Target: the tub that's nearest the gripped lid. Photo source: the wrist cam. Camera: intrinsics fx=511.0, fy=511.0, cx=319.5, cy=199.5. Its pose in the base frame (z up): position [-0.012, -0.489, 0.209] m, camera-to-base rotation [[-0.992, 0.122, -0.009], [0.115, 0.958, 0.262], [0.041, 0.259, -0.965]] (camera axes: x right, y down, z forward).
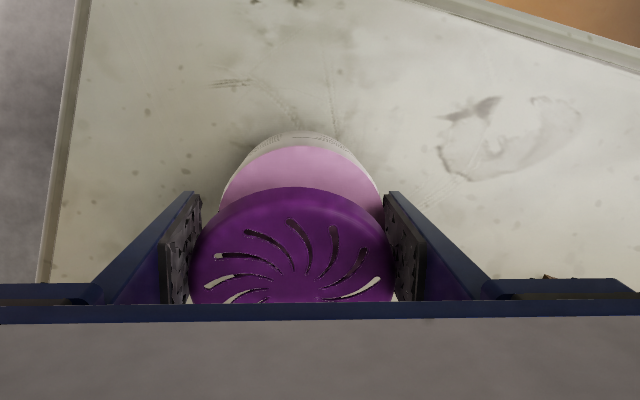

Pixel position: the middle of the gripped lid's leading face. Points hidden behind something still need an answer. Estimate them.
[293, 272]
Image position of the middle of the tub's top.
[301, 230]
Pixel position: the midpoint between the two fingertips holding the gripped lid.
[292, 228]
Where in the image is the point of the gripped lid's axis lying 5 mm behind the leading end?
[293, 283]
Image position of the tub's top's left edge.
[216, 230]
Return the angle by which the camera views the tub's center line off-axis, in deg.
18
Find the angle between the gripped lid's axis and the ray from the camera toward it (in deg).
41
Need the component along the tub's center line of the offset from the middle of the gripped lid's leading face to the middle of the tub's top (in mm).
15
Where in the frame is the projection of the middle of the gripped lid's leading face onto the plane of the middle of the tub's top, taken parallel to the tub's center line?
[293, 255]
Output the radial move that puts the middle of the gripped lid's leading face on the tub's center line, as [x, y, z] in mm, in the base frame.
[-3.9, -8.5, 0.0]
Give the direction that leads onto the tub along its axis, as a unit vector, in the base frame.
[0.00, 0.00, -1.00]
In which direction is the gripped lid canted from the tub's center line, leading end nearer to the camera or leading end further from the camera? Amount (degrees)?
17° nearer
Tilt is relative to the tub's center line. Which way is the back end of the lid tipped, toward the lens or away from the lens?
Away from the lens
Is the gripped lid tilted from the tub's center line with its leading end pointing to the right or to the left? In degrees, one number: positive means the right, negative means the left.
-1
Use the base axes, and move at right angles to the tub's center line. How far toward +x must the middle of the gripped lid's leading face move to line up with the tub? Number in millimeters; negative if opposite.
-4
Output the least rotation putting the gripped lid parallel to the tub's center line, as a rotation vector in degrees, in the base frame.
[17, -1, 0]
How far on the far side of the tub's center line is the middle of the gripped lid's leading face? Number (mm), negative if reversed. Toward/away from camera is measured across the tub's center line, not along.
9
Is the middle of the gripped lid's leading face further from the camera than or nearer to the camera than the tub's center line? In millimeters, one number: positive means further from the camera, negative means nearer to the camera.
9
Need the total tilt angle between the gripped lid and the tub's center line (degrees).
18
